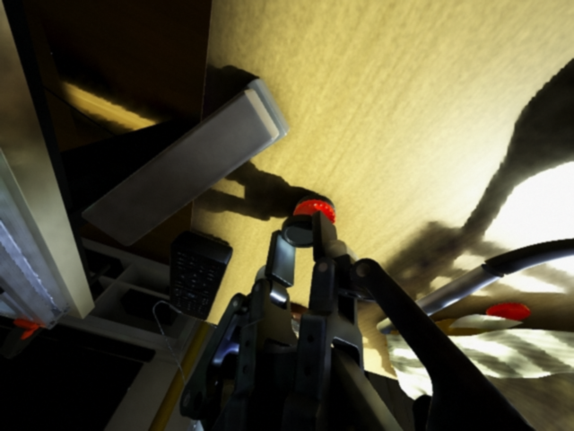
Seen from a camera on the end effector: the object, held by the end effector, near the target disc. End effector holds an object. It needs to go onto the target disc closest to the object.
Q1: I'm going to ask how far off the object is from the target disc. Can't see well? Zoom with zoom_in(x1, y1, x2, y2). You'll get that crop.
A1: zoom_in(240, 150, 360, 270)
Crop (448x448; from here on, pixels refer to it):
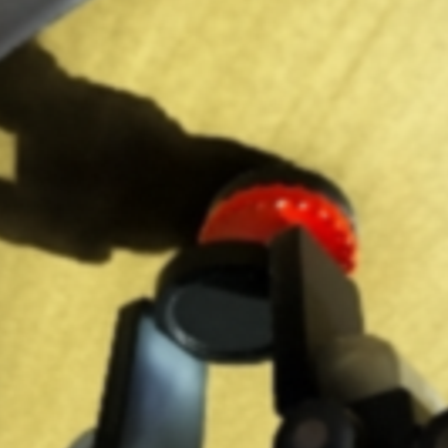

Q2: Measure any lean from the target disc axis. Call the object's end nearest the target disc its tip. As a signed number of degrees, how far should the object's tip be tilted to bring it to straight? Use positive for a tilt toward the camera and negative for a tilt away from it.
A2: -8°

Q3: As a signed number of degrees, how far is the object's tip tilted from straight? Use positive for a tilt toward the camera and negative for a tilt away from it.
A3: +8°

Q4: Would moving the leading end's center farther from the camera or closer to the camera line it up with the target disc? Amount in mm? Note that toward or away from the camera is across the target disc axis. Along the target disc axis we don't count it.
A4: closer, 3.2 mm

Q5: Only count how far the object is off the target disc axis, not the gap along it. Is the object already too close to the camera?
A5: No

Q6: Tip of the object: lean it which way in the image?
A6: Right

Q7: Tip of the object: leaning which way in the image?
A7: Left
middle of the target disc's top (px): (275, 265)
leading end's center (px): (234, 293)
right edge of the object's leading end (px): (315, 295)
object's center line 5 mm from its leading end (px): (234, 313)
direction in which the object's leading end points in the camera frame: [0.07, -0.71, 0.70]
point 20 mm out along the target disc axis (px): (273, 335)
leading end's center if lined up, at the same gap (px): (275, 284)
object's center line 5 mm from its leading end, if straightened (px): (232, 310)
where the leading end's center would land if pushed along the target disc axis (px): (236, 274)
